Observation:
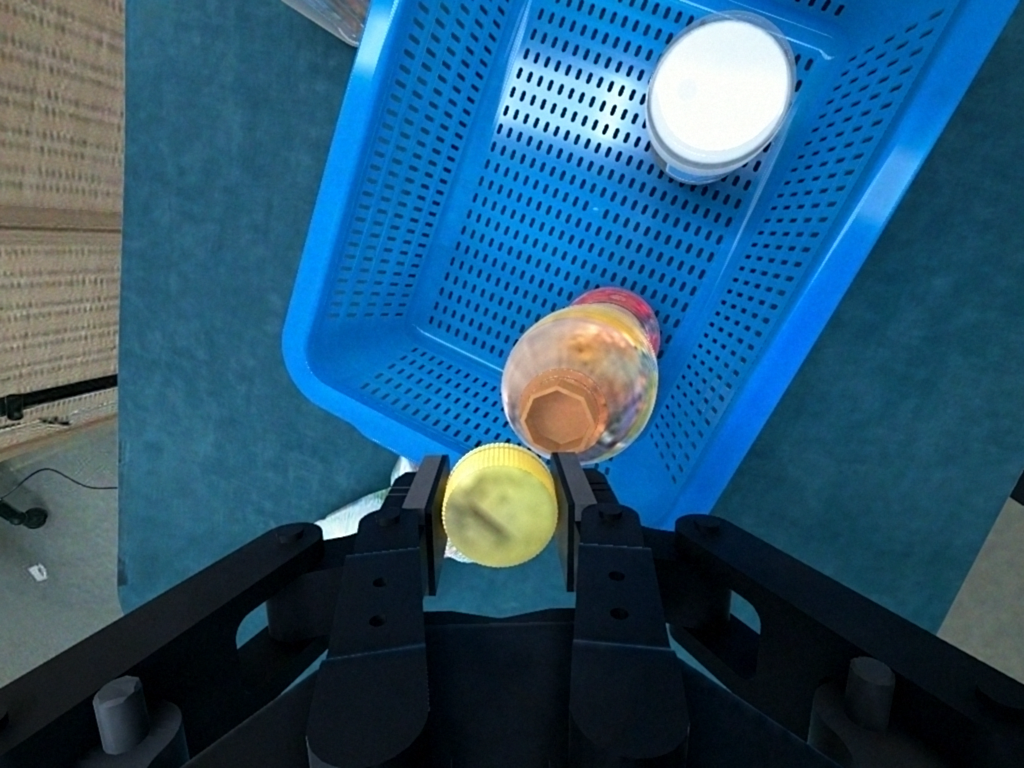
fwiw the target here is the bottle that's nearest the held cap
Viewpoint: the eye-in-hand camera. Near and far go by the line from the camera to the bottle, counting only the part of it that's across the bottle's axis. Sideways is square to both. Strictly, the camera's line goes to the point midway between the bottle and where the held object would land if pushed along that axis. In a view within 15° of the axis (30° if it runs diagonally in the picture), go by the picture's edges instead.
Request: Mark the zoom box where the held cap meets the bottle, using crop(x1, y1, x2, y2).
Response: crop(370, 300, 660, 590)
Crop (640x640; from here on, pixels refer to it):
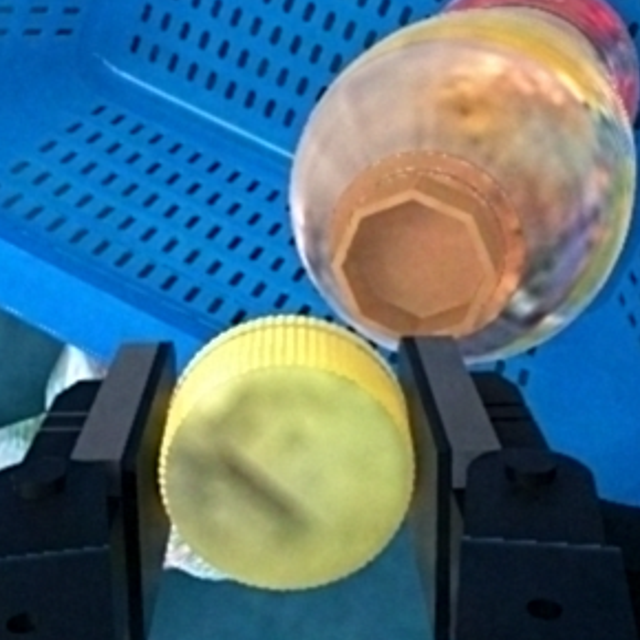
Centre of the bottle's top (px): (411, 270)
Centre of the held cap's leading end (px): (288, 428)
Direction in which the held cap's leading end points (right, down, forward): [-0.03, -0.23, 0.97]
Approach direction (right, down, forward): [0.24, -0.22, 0.95]
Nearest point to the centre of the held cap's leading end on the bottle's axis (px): (365, 356)
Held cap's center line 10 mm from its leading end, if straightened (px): (266, 464)
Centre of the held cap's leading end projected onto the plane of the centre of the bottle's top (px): (347, 331)
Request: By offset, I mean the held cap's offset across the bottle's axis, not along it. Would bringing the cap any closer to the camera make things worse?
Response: No
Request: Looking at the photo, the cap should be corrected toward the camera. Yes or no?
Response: Yes
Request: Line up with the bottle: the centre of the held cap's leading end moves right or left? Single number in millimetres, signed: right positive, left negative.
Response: 3.7
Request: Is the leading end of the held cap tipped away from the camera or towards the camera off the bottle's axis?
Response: Away
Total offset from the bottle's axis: 14.5 mm
